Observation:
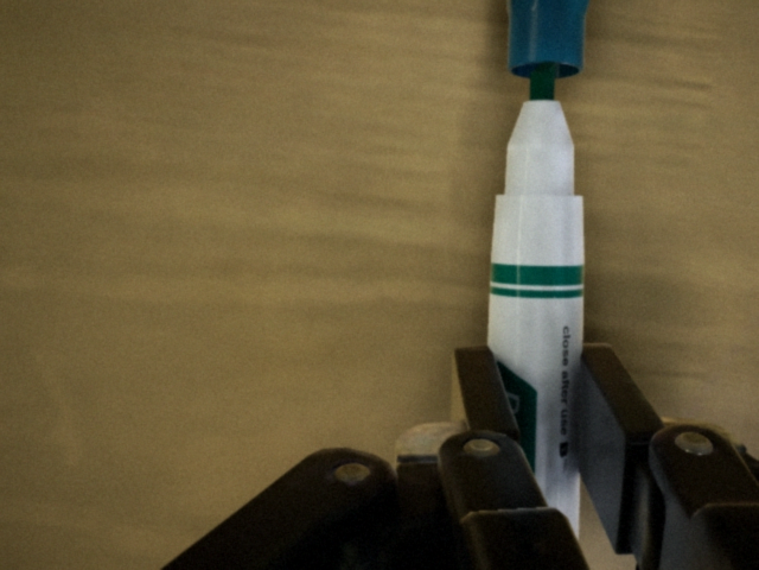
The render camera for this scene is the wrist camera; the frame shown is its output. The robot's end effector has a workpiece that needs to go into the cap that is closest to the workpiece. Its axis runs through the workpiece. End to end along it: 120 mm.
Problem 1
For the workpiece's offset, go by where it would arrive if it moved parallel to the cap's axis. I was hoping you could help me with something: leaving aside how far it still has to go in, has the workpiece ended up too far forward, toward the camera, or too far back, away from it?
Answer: forward
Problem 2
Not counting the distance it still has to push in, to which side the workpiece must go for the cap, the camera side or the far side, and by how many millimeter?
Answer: To the far side, 10 mm.
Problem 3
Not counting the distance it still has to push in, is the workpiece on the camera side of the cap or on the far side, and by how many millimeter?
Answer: On the camera side, 10 mm.
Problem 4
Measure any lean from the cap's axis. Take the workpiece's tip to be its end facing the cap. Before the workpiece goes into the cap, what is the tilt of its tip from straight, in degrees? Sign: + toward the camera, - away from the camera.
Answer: +4.9°
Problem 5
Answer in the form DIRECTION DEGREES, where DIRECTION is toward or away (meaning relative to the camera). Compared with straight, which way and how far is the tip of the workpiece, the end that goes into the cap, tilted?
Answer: toward 4.9
